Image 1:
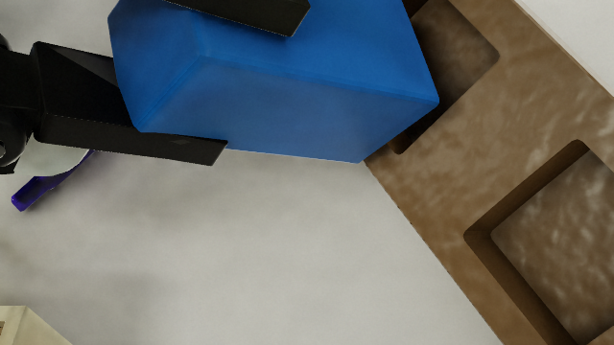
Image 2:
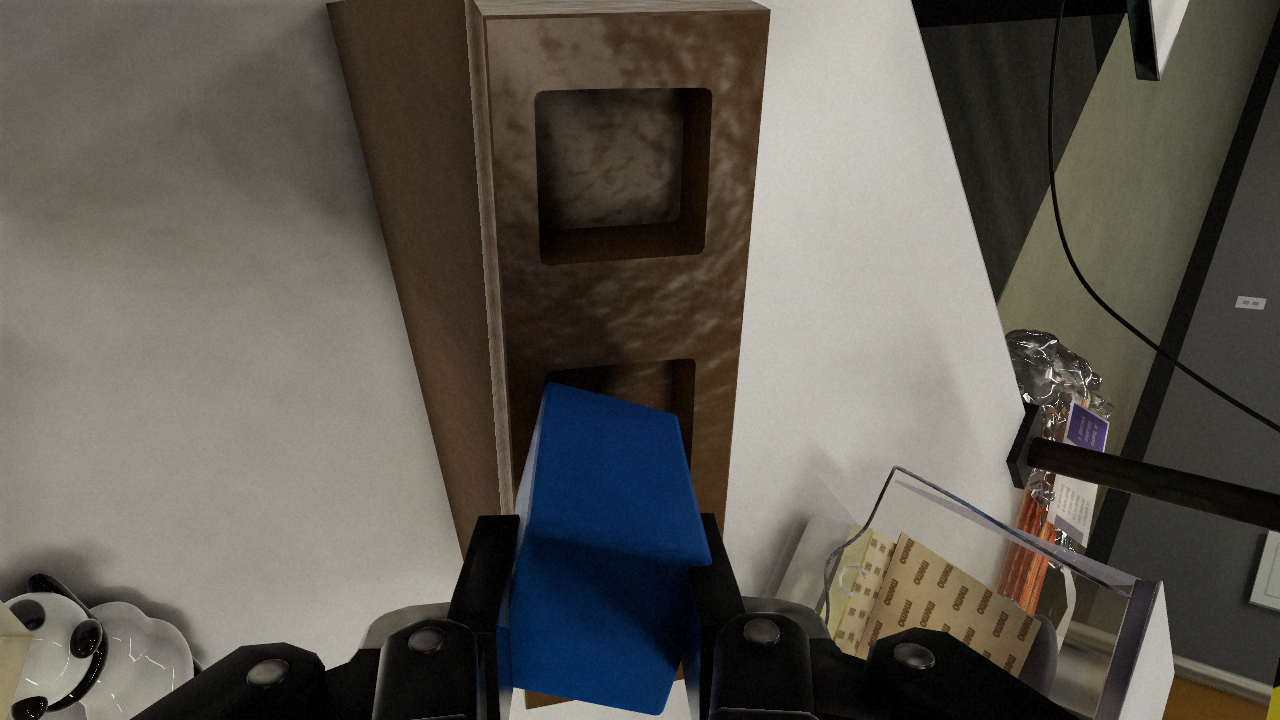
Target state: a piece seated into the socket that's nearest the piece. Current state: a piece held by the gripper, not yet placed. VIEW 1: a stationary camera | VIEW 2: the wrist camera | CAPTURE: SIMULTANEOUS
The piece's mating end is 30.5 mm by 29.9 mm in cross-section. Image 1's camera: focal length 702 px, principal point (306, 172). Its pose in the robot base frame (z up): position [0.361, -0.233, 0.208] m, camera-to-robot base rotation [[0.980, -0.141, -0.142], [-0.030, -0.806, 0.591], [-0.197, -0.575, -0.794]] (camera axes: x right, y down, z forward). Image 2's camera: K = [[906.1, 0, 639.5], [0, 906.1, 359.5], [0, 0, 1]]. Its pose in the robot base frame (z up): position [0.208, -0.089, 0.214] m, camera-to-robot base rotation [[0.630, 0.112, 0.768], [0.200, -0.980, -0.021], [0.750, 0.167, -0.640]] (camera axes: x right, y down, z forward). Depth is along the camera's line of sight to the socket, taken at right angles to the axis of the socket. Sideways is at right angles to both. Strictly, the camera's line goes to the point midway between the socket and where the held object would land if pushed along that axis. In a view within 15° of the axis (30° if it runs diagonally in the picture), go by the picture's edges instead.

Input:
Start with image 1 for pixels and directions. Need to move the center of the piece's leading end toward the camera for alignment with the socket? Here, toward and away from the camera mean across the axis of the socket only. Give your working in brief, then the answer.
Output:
Image 1: leading end at (377, 82), socket at (405, 59)
Image 2: leading end at (596, 459), socket at (621, 428)
Let g be the gap along the axis, d the offset away from image 1's camera, and s the offset downward in image 1
s ≈ 7.4 mm
In image 1 it looks 3.8 mm out along the axis: 0.49 g + 0.87 d - 0.04 s = 3.8
In image 2 it looks 4.0 mm out along the axis: 0.6 g - 0.79 d + 0.08 s = 4.0
Solving: g = 6.8 mm, d = 0.9 mm
=> yes
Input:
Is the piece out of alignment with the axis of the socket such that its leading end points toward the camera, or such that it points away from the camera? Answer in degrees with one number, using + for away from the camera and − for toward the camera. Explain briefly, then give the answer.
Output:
If it were straight, the piece would be seen about 31° from end-on
It's seen about 47° from end-on
Its tail end leans 47 - 31 = 16° away from the camera, so its leading end points toward the camera
=> -16
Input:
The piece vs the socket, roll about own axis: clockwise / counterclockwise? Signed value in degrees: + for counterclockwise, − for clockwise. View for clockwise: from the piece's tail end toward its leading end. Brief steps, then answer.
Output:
Across its leading end, its midline runs from (360, 31) to (396, 137)
Matched to the socket, that would run from (350, 43) to (407, 126)
So it's rolled about 16° clockwise
=> -16
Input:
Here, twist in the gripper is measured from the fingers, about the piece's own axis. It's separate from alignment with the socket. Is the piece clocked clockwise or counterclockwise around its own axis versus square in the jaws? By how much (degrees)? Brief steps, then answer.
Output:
Across its leading end, its midline runs from (360, 31) to (396, 137)
Square in the fingers, that would run from (351, 42) to (407, 126)
So it's rolled about 15° clockwise
=> clockwise, 15°
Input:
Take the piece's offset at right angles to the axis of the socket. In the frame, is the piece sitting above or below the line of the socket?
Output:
Below
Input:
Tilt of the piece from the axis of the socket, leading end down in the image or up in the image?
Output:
up
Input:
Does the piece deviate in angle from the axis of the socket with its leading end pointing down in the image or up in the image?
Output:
up
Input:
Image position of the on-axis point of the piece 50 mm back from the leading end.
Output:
(195, 43)
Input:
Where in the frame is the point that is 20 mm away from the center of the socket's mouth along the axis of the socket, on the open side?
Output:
(365, 42)
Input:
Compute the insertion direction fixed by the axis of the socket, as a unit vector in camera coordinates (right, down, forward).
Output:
[0.56, 0.06, 0.82]
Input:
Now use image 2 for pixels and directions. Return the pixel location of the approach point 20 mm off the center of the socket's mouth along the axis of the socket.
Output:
(643, 482)
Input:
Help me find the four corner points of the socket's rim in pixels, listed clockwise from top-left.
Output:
(544, 371), (697, 354), (689, 479), (548, 499)
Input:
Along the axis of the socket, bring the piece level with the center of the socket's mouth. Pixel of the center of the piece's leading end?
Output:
(590, 441)
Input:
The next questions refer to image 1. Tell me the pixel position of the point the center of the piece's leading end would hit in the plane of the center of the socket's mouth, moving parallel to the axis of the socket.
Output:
(391, 87)
